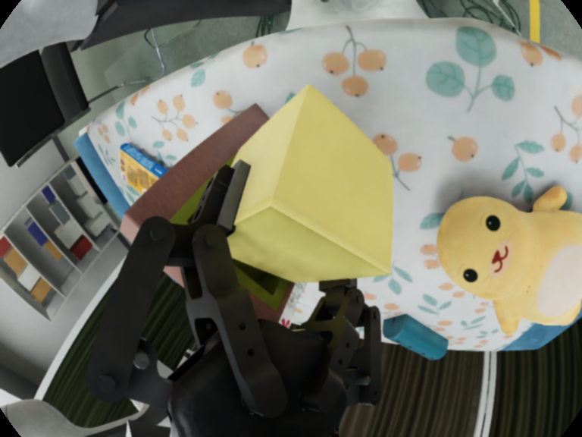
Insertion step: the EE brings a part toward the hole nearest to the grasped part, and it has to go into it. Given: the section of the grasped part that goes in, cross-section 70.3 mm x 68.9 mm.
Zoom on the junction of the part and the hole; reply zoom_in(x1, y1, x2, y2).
zoom_in(100, 80, 400, 380)
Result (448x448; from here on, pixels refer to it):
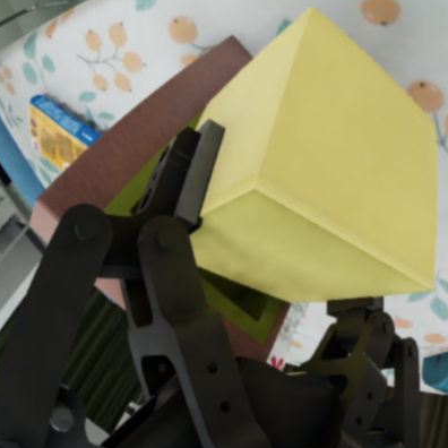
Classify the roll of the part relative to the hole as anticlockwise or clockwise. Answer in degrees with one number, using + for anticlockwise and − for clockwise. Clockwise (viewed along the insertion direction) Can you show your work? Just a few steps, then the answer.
Across its leading end, its midline runs from x=176, y=165 to x=305, y=234
Matched to the hole, that would run from x=188, y=146 to x=299, y=253
So it's rolled about 17° anticlockwise
Final answer: 17
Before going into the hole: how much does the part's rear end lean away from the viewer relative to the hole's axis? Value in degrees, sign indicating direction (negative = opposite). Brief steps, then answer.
If it were straight, the part would be seen about 42° from end-on
It's seen about 36° from end-on
Its rear end leans 42 - 36 = 6° toward the viewer, so its leading end points away from the viewer
Final answer: -6
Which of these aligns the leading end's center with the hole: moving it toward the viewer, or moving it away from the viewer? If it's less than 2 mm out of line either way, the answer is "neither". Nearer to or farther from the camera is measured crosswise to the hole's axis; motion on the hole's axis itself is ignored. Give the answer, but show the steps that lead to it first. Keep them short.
Leading end at x=246, y=203, hole at x=235, y=211
Gap along the axis ≈ 14.2 mm
Pushed straight in, it lands at x=228, y=212
Its miss has a component of 6.5 px toward the viewer
Scale that way ≈ 1.64 px/mm
Offset = 6.5 / 1.64 = 4.0 mm
Final answer: away
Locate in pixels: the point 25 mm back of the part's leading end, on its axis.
x=282, y=187
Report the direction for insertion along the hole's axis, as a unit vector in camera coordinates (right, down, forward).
[-0.68, 0.28, 0.68]
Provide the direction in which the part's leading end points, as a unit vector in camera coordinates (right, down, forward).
[-0.62, 0.24, 0.75]
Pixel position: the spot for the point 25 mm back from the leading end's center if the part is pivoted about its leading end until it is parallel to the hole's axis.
x=286, y=184
